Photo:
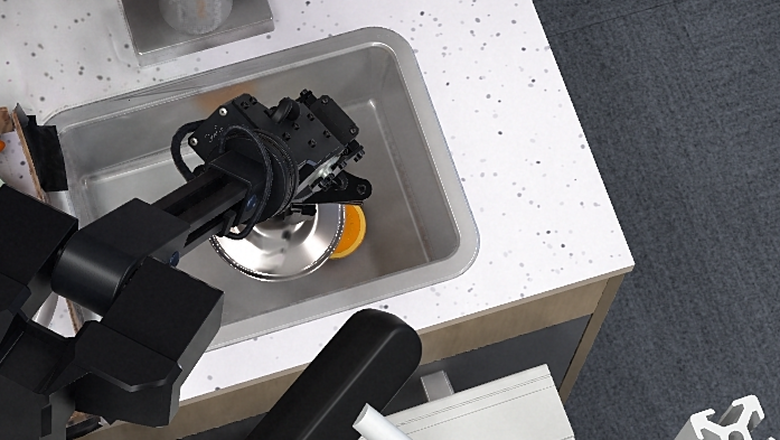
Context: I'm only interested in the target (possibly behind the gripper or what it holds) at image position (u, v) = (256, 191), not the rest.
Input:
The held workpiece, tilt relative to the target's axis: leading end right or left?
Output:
Left
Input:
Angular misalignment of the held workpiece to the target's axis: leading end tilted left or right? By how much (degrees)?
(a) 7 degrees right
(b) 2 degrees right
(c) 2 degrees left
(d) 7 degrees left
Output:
d
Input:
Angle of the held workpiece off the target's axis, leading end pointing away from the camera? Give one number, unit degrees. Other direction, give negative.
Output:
5
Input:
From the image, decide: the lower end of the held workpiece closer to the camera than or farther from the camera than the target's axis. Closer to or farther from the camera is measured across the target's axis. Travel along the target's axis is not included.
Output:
Closer
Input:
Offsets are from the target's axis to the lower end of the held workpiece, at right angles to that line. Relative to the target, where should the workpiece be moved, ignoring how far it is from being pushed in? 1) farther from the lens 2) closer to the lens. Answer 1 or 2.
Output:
1
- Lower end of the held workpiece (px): (273, 212)
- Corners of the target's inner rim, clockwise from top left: (49, 131), (388, 37), (466, 253), (113, 357)
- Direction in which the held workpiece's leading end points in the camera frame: [-0.15, 0.29, 0.94]
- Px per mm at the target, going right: 1.6
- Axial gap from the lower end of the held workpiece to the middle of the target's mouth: 7.0 mm
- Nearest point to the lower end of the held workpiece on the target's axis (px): (255, 187)
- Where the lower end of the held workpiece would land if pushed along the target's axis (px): (274, 217)
